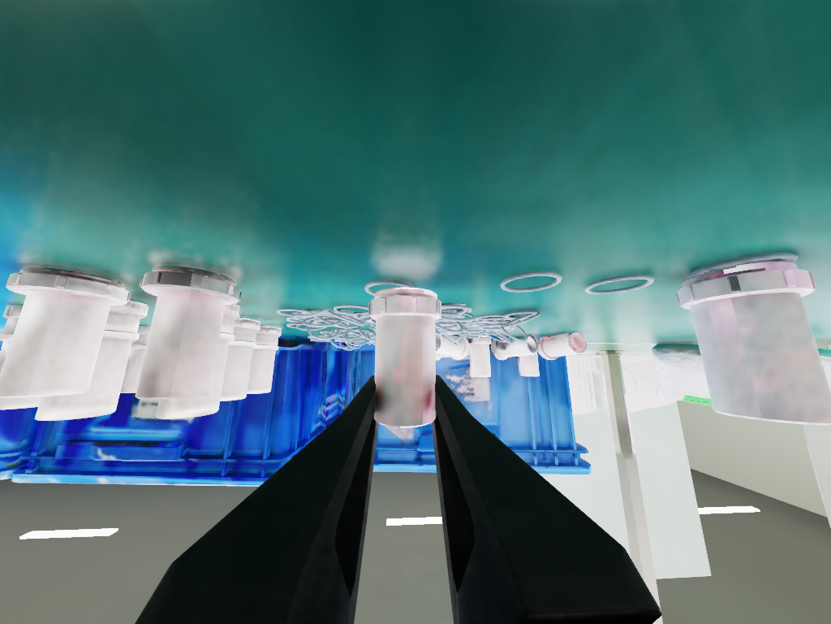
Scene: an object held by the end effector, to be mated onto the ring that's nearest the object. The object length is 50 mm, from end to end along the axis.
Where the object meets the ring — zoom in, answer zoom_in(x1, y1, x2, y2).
zoom_in(320, 240, 580, 500)
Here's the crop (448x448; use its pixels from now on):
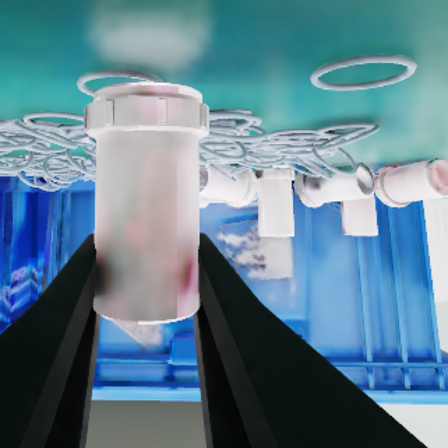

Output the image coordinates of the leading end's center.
(148, 93)

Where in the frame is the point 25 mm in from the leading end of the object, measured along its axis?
(147, 196)

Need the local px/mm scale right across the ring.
3.6

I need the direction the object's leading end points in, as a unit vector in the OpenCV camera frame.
[0.00, -0.99, 0.13]

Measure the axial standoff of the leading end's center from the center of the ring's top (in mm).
4.6

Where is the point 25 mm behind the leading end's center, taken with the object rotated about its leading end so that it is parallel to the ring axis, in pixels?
(146, 196)

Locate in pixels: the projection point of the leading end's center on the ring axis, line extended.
(120, 105)

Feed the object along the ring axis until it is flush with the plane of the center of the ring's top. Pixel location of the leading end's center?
(148, 76)

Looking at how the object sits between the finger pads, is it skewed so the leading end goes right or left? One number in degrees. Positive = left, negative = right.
+0.1

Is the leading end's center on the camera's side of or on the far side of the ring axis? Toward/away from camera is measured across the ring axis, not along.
Camera's side

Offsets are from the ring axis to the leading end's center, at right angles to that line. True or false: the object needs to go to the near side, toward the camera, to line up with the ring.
False

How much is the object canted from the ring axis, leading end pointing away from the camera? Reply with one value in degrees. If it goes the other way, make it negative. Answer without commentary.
-4.3

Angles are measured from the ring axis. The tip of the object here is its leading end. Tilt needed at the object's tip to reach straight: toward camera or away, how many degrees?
Away, 4.3°
